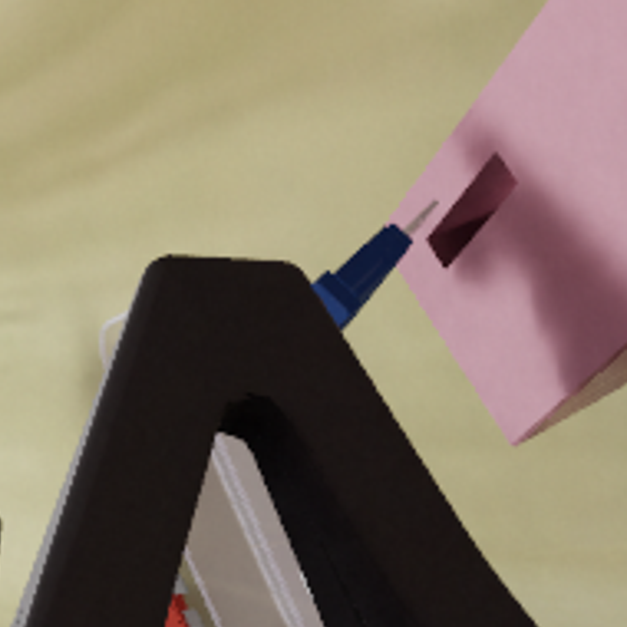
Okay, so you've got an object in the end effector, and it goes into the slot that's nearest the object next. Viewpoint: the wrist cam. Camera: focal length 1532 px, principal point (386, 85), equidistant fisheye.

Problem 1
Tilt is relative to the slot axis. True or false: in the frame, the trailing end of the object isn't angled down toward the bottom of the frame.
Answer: False
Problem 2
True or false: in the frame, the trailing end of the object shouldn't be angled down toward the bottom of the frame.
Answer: True
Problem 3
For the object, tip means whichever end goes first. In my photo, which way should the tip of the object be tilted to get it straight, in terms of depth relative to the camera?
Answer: Toward the camera
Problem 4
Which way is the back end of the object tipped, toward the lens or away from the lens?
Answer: Toward the lens
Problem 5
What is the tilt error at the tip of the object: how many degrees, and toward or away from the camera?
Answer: 5° away from the camera
